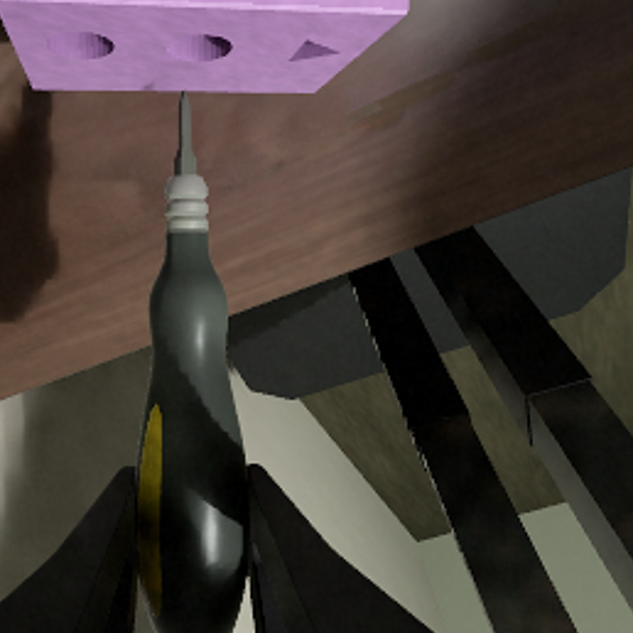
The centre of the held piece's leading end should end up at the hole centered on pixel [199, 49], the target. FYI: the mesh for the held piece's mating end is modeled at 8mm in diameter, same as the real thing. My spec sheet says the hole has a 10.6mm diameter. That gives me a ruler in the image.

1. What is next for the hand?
Shift the held piece 3 mm to the right and 7 mm nearer to the camera. Then guide it straight in.
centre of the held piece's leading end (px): (184, 90)
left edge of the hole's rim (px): (167, 50)
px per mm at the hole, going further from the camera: 2.5
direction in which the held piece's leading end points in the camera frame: [-0.02, -0.99, -0.13]
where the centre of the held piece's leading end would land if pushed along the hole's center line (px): (183, 66)
